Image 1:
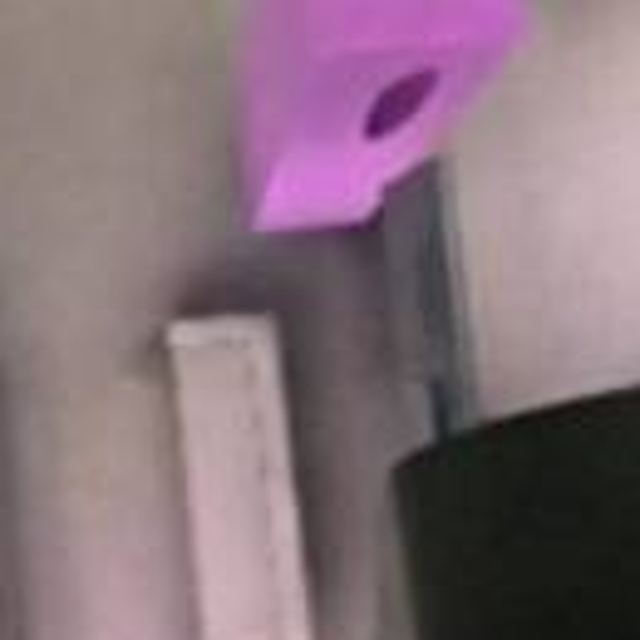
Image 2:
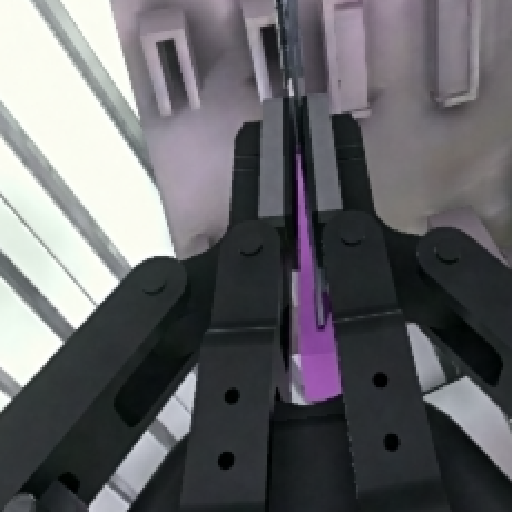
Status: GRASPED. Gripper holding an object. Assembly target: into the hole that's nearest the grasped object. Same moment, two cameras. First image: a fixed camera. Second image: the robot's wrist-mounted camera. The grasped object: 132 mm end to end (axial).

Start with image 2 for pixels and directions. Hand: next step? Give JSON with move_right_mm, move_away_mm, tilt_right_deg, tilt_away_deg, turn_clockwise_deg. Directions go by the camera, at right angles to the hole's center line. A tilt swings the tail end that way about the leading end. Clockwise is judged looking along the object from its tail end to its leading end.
{"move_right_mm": -0.1, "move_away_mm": 6.2, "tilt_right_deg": 0, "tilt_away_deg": -5, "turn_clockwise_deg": 0}
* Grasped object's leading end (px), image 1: (411, 171)
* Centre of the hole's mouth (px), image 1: (396, 108)
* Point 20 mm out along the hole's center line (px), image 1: (420, 305)
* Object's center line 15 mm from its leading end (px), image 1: (428, 327)
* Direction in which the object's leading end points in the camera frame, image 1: [-0.10, -0.99, 0.04]
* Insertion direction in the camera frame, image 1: [-0.12, -0.99, 0.12]
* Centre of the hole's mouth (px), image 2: (321, 290)
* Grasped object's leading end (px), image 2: (321, 288)
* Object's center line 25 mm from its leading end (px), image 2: (314, 224)
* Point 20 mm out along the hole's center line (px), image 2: (315, 245)
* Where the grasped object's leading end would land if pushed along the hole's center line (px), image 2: (323, 305)
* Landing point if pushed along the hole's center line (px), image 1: (402, 94)
